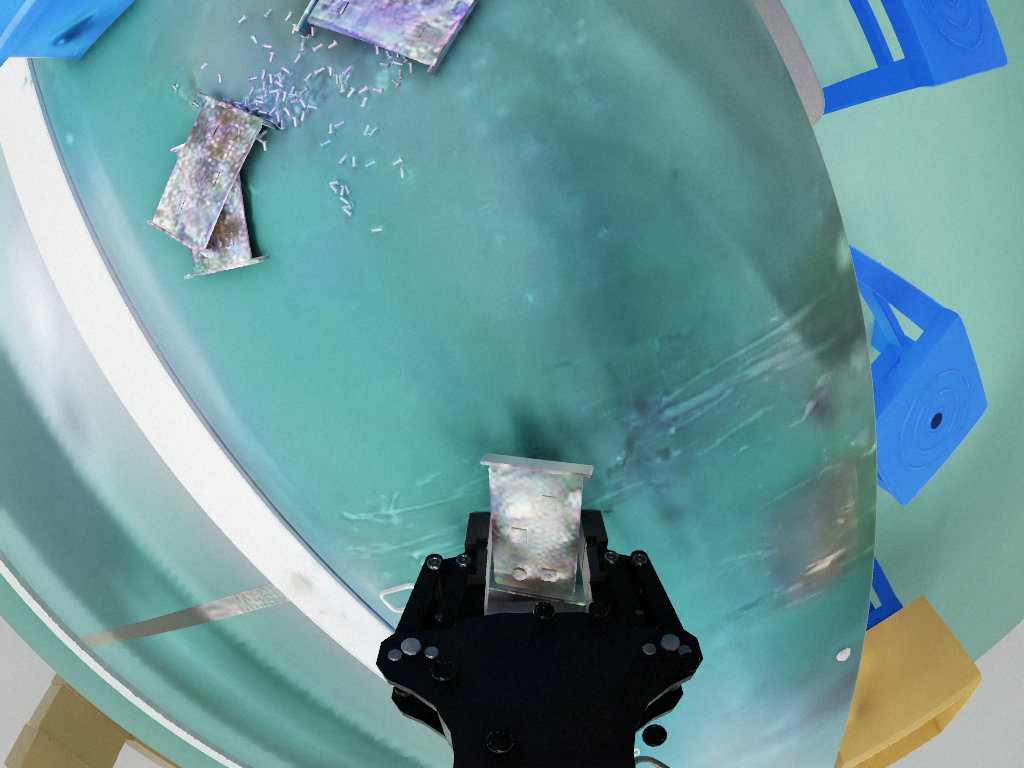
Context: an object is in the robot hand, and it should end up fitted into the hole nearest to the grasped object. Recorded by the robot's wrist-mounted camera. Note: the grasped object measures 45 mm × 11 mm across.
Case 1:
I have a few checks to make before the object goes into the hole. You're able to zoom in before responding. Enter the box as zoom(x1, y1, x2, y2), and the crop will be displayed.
zoom(460, 400, 690, 630)
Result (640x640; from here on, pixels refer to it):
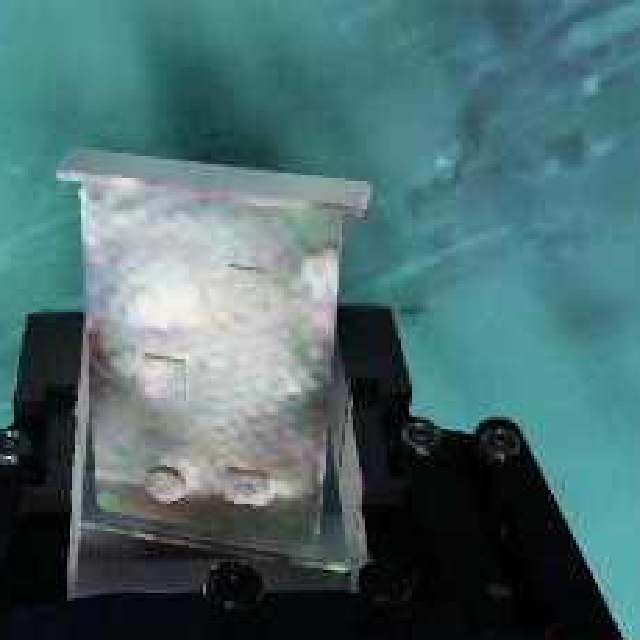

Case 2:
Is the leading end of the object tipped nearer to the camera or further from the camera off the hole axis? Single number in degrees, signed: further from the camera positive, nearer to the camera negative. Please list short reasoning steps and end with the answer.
Leading end at [209, 526]
50 mm back along its center line: [212, 262]
If it were straight, that would be at [204, 276]
The difference has a component of 15.0 px further from the camera
At about 4.63 px/mm, that's 15.0 / 4.63 = 3.2 mm
Its tail end leans asin(3.2 / 50) = 4° that way, so its leading end points nearer to the camera
Answer: -4

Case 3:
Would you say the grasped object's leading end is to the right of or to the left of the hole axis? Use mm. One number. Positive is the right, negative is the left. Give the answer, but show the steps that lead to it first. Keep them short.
Leading end at [209, 526], hole at [185, 554]
Gap along the axis ≈ 9.4 mm
Pushed straight in, it lands at [209, 563]
Its miss has a component of 23.4 px to the right
Scale that way ≈ 6.3 px/mm
Offset = 23.4 / 6.3 = 3.7 mm
Answer: 3.7

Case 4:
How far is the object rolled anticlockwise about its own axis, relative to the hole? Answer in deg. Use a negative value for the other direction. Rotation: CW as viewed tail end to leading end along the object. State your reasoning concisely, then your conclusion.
Across its leading end, its midline runs from [70, 500] to [353, 549]
Matched to the hole, that would run from [62, 527] to [354, 520]
So it's rolled about 16° clockwise
Answer: -16

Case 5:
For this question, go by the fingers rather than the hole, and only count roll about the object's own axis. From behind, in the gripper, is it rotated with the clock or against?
with

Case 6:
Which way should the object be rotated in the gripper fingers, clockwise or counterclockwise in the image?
Counterclockwise

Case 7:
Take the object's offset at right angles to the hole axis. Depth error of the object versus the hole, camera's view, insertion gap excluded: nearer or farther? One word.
nearer

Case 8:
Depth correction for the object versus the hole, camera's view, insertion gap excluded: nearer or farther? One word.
farther
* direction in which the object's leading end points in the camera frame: [0.02, 0.94, 0.34]
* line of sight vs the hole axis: 40°
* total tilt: 4°
